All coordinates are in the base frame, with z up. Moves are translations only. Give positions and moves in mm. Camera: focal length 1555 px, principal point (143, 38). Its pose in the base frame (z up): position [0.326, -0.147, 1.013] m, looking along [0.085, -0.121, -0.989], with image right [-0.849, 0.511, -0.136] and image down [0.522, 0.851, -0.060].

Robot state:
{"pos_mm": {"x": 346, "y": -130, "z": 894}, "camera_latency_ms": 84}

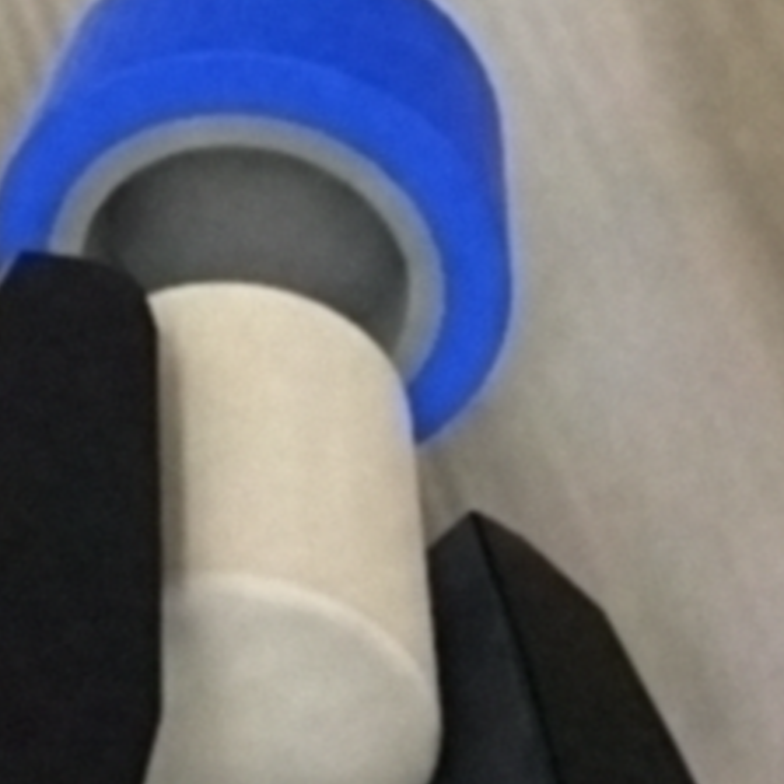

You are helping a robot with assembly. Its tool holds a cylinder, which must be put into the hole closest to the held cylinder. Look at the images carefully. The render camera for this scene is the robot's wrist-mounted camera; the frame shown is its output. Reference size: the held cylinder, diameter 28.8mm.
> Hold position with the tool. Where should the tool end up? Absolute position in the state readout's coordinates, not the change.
{"x": 346, "y": -130, "z": 894}
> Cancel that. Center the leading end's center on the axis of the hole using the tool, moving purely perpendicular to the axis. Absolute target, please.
{"x": 349, "y": -128, "z": 892}
